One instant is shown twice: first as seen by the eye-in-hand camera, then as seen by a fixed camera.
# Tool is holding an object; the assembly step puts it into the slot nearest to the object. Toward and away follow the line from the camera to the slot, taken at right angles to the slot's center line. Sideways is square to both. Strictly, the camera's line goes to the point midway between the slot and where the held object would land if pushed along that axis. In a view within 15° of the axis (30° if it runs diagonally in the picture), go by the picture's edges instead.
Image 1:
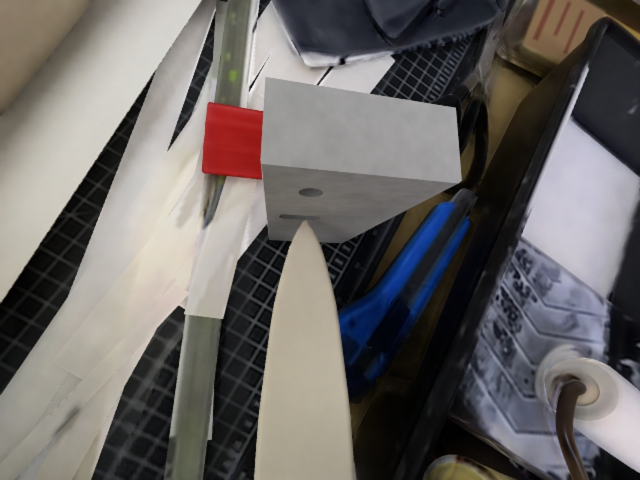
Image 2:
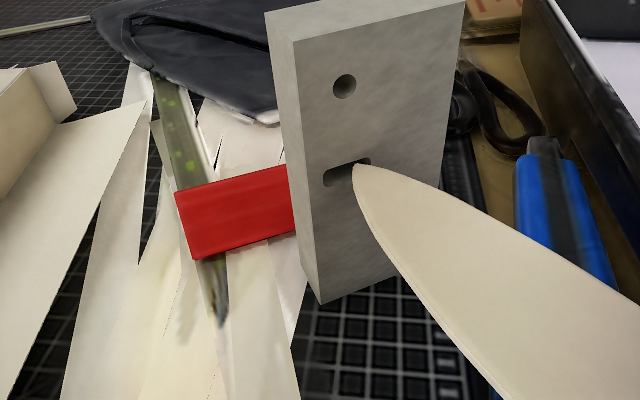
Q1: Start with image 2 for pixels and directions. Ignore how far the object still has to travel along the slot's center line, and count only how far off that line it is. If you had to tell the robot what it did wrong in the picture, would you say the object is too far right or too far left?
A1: I'd say it's too far right.
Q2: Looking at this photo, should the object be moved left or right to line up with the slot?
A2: It should be moved left.
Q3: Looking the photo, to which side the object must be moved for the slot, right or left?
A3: Left
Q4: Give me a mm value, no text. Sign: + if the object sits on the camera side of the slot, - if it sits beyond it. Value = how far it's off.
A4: 1
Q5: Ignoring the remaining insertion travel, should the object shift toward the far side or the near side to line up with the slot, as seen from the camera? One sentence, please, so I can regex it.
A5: It should shift toward the far side.
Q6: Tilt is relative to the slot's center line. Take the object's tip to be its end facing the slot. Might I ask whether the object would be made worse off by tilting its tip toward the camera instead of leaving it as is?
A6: No
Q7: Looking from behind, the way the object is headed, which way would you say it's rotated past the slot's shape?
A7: Counterclockwise.
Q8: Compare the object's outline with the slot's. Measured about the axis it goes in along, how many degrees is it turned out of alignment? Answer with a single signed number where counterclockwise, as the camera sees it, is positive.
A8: +8 degrees
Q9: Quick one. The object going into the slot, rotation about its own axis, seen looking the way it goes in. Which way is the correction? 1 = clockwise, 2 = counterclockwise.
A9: 1
